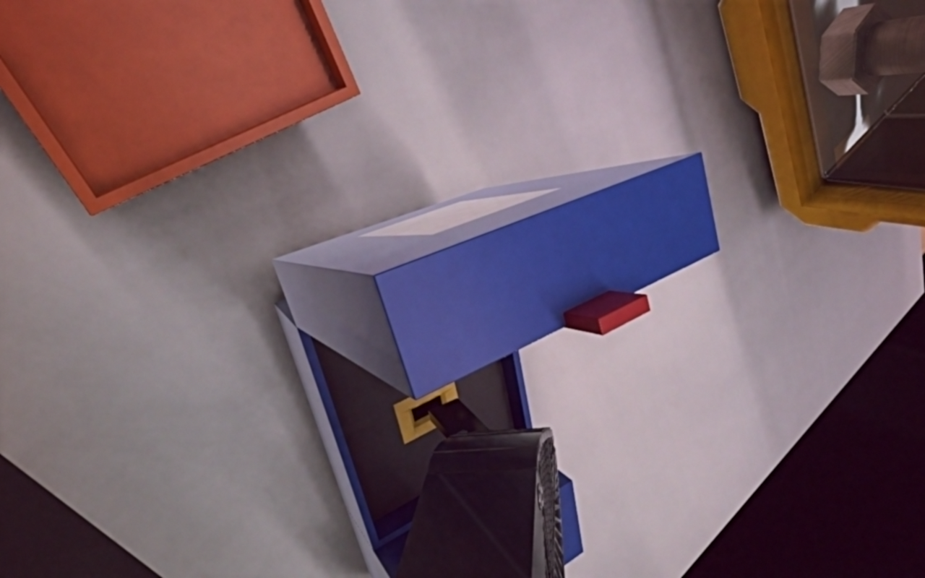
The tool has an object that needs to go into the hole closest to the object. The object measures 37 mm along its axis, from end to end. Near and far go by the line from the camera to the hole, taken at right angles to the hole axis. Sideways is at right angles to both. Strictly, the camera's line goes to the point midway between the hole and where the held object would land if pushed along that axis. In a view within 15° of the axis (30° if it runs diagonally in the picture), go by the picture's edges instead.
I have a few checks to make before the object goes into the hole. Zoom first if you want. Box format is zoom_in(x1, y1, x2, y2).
zoom_in(350, 340, 480, 470)
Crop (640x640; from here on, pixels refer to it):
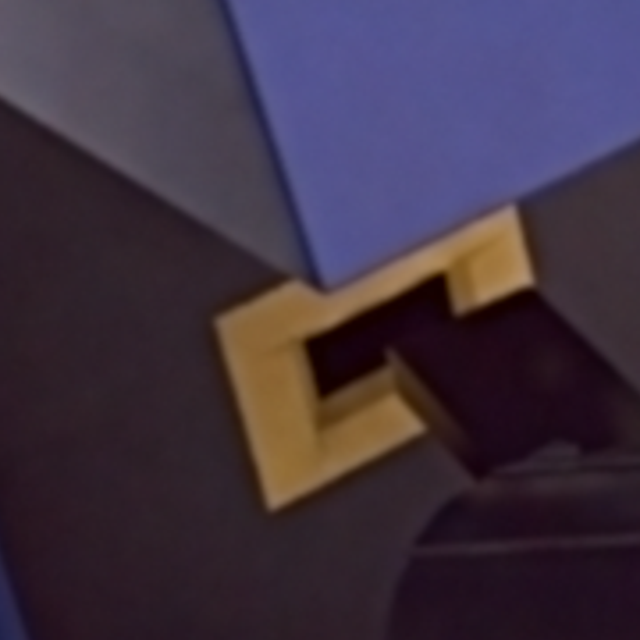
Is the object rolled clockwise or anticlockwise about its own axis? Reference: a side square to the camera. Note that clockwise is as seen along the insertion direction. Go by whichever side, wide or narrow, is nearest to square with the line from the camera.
clockwise
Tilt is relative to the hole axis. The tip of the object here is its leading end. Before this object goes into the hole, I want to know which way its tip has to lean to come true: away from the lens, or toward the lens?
Toward the lens
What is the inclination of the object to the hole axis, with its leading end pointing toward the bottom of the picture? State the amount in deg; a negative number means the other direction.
-3
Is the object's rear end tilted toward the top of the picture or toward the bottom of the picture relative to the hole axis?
down
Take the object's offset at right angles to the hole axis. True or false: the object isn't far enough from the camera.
True
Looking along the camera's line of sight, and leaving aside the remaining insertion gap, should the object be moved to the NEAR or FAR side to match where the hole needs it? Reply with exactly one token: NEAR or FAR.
FAR
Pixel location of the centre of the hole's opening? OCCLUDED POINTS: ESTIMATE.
[391, 342]
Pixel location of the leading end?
[464, 339]
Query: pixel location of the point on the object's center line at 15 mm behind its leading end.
[559, 437]
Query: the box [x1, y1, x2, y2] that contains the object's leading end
[385, 282, 540, 397]
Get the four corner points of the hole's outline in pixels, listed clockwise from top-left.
[296, 342], [461, 261], [481, 343], [319, 425]
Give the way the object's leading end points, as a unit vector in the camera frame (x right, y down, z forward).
[-0.45, -0.25, 0.86]
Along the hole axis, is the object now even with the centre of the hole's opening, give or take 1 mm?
no
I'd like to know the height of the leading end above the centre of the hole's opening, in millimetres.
18.2 mm
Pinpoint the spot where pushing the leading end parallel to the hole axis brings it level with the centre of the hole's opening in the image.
[349, 242]
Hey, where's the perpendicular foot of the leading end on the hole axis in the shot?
[506, 445]
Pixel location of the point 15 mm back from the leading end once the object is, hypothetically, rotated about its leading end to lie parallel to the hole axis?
[573, 432]
